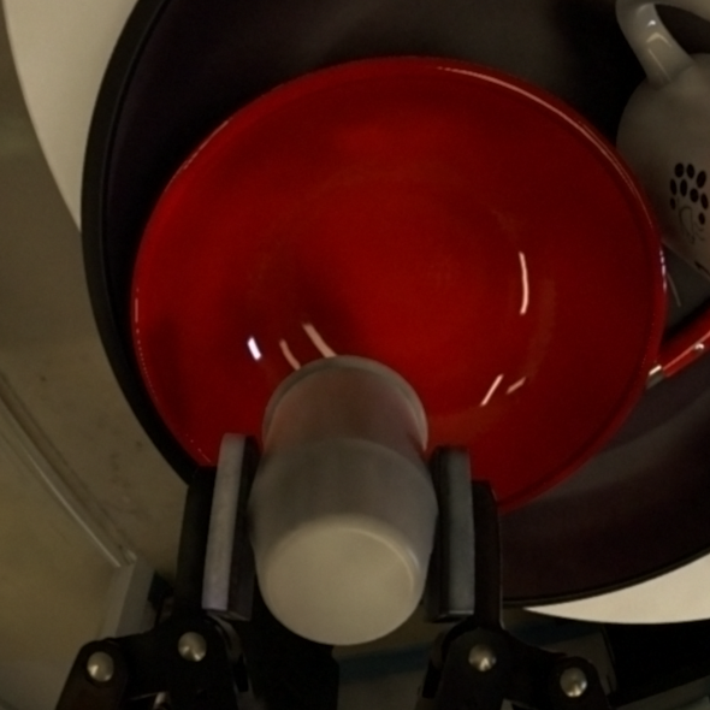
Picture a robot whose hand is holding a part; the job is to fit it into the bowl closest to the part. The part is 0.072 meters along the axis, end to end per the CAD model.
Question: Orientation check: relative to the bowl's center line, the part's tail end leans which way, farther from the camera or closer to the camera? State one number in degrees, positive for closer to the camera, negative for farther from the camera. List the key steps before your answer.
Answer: If it were straight, the part would be seen about 39° from end-on
It's seen about 22° from end-on
Its tail end leans 39 - 22 = 17° closer to the camera, so its leading end points farther from the camera
Answer: 17

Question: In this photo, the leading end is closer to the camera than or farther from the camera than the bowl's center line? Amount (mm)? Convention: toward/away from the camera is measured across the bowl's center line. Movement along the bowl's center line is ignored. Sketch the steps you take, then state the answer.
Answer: Leading end at (344, 433), bowl at (408, 353)
Gap along the axis ≈ 14.8 mm
Pushed straight in, it lands at (345, 402)
Its miss has a component of 46.3 px farther from the camera
Scale that way ≈ 2.82 px/mm
Offset = 46.3 / 2.82 = 16.4 mm
Answer: 16.4 mm farther

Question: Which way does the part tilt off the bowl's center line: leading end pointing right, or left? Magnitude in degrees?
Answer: 2° left

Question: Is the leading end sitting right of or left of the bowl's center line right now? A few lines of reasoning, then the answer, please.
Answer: Leading end at (344, 433), bowl at (408, 353)
Gap along the axis ≈ 14.8 mm
Pushed straight in, it lands at (345, 402)
Its miss has a component of 65.4 px left
Scale that way ≈ 3.39 px/mm
Offset = 65.4 / 3.39 = 19.3 mm
Answer: Left

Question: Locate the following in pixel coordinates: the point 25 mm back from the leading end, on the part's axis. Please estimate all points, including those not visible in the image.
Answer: (343, 471)

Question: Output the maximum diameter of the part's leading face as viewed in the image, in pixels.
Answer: 160

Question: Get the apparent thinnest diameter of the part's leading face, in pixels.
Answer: 149

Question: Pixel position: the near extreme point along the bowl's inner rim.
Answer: (403, 75)

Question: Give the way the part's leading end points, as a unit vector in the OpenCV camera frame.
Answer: [-0.07, -0.41, 0.91]

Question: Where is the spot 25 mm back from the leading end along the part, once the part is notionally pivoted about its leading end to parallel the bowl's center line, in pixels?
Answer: (343, 497)
